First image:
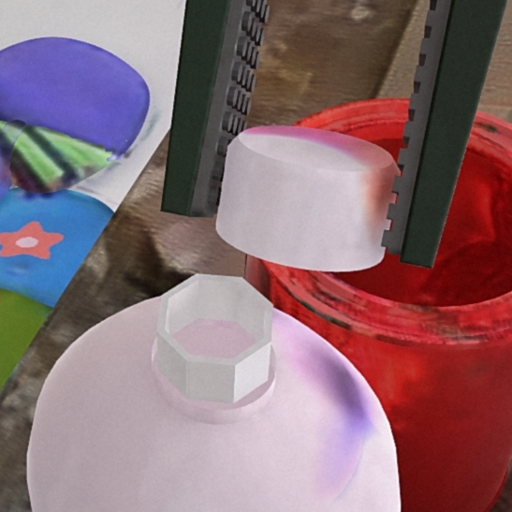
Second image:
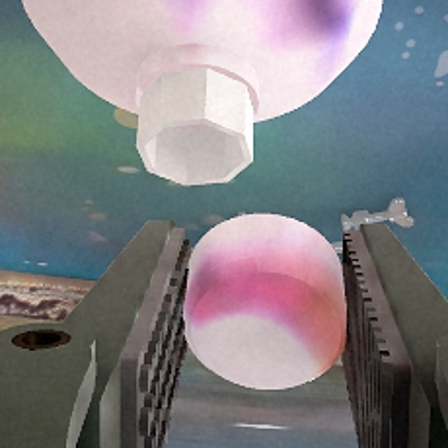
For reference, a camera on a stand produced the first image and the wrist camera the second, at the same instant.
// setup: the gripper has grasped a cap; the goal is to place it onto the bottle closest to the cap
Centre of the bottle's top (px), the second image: [194, 153]
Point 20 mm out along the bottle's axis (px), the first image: [217, 246]
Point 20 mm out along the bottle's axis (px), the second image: [189, 244]
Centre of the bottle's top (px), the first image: [214, 317]
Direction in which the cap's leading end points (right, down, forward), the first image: [-0.07, 0.94, 0.34]
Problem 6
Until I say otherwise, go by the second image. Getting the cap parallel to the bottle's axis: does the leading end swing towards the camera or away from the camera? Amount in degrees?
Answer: Towards, 27 deg
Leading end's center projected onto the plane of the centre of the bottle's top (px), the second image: [266, 155]
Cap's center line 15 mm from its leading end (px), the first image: [312, 152]
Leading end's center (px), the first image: [298, 238]
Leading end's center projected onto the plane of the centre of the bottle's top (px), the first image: [287, 336]
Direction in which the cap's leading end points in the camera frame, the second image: [0.03, -0.44, 0.90]
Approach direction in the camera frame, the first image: [0.10, 0.70, 0.71]
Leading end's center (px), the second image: [265, 278]
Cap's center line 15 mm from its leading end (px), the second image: [265, 330]
